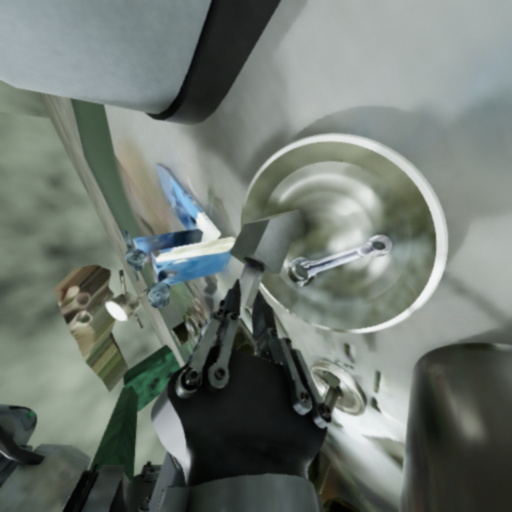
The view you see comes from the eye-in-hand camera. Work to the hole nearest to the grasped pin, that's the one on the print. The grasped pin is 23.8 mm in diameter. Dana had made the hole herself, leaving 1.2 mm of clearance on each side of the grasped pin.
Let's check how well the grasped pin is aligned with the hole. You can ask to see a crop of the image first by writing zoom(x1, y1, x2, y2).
zoom(190, 220, 290, 320)
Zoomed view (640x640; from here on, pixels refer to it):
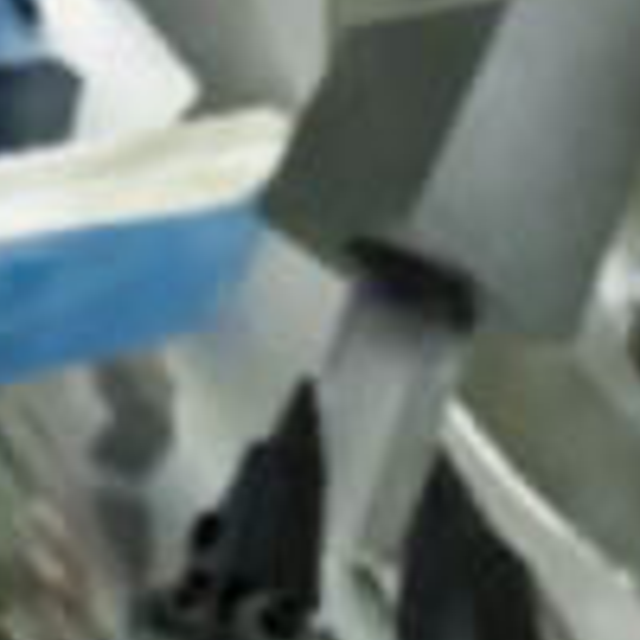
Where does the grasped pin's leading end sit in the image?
(418, 294)
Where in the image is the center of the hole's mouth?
(407, 273)
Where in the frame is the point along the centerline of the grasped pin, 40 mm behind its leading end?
(340, 507)
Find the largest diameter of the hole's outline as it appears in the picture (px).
144 px
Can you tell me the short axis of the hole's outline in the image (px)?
40 px
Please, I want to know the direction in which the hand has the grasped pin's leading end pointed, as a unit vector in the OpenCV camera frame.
[0.33, -0.87, 0.36]
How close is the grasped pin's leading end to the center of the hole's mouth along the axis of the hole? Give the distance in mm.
2.9 mm
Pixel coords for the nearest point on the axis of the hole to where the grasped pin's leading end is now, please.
(401, 287)
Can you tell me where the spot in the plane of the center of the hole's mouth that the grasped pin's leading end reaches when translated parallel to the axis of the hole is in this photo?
(424, 280)
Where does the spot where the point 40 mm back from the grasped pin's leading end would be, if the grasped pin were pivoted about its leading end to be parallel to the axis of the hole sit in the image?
(324, 501)
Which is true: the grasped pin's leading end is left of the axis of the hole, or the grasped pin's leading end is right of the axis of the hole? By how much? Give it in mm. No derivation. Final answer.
right, 3.3 mm
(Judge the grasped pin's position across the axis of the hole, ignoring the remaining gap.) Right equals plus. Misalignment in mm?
3.3 mm
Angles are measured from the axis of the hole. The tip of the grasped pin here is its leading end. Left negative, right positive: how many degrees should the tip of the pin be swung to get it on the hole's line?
4°
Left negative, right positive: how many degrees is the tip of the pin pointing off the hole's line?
-4°
